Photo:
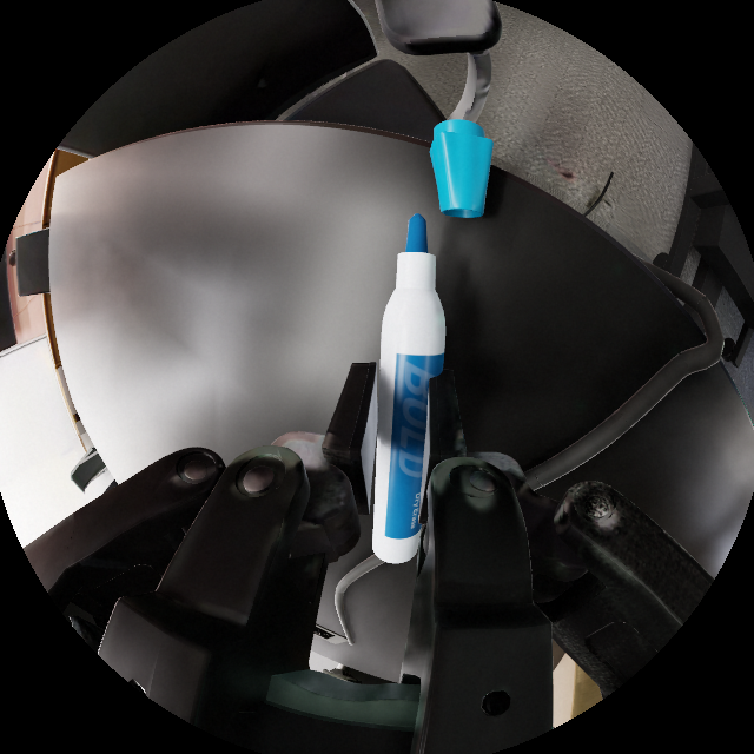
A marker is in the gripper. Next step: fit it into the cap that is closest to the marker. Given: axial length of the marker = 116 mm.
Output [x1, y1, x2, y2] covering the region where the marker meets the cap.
[310, 170, 530, 390]
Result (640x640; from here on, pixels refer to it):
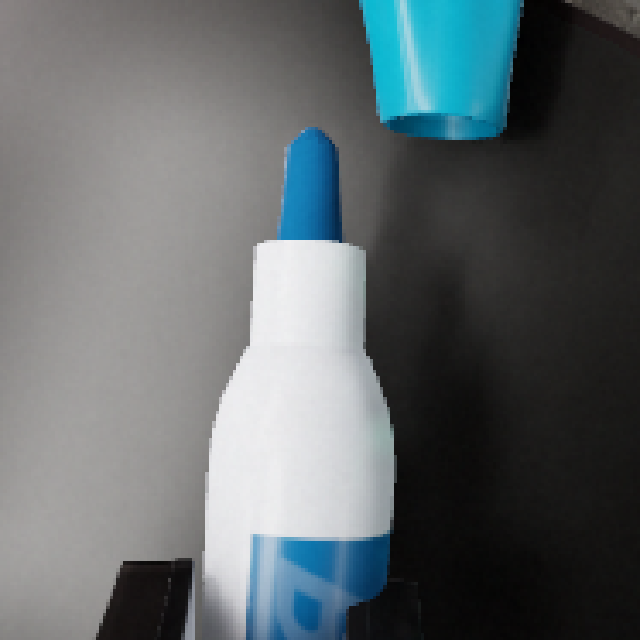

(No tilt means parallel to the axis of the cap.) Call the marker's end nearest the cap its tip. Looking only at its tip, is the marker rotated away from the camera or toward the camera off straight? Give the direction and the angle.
Away from the camera, 7°

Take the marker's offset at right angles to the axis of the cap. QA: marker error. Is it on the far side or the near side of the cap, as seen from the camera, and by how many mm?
Near side, 5 mm

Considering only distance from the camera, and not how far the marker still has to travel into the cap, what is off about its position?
It is too close to the camera

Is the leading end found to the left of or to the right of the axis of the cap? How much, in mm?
left, 12 mm
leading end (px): [313, 129]
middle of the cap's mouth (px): [442, 127]
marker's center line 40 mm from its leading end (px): [297, 547]
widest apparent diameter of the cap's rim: 110 px
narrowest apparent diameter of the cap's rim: 23 px
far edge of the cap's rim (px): [438, 138]
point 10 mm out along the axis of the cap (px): [441, 223]
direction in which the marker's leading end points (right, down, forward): [0.03, -0.96, -0.26]
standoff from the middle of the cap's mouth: 2 mm
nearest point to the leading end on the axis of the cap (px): [442, 146]
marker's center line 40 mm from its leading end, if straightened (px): [302, 535]
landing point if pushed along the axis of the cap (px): [313, 110]
